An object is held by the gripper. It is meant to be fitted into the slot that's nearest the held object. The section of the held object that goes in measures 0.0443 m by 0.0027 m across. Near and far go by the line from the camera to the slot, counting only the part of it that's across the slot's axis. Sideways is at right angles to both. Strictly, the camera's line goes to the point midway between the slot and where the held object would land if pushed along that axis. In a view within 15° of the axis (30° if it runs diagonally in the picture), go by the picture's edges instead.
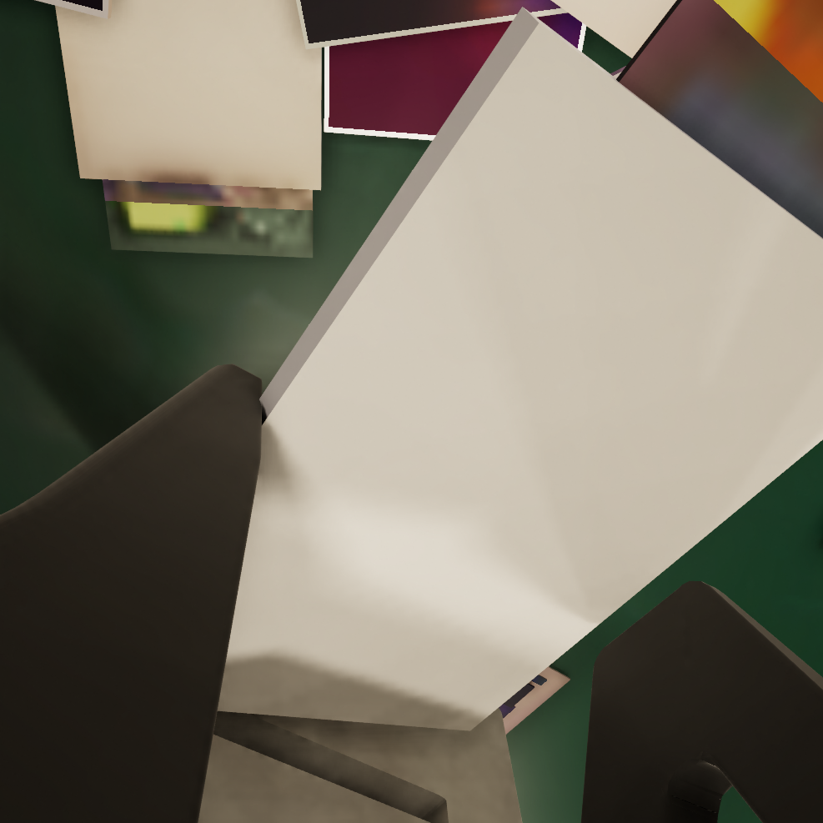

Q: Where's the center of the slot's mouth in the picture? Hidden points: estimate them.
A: [291, 748]

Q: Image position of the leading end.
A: [299, 706]

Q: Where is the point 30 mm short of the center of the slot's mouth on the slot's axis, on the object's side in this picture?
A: [456, 581]

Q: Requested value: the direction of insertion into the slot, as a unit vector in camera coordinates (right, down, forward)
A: [-0.61, 0.71, 0.34]

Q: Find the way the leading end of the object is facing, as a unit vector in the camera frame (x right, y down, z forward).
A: [-0.57, 0.68, 0.46]

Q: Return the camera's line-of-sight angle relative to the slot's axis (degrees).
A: 45.9

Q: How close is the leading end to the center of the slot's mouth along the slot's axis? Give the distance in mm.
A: 10.8 mm

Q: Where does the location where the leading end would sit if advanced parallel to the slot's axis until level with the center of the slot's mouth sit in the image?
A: [242, 764]

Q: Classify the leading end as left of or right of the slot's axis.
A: Left

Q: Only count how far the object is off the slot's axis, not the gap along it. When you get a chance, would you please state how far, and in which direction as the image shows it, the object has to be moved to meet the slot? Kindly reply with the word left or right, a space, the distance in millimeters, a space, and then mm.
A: right 2.5 mm

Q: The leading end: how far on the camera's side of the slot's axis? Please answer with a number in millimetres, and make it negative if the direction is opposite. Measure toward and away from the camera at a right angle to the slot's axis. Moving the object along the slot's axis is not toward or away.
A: 6.6

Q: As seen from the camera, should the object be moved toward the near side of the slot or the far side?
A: far

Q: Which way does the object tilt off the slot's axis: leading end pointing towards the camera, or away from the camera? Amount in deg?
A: 7.7° away

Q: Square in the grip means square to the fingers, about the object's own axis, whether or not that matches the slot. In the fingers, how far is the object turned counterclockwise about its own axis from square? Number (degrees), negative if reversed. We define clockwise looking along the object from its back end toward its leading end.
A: 16.5

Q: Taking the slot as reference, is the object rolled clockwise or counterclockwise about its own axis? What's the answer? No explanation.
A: Counterclockwise

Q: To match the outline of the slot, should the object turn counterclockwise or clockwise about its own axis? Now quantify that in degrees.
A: 15.8° clockwise
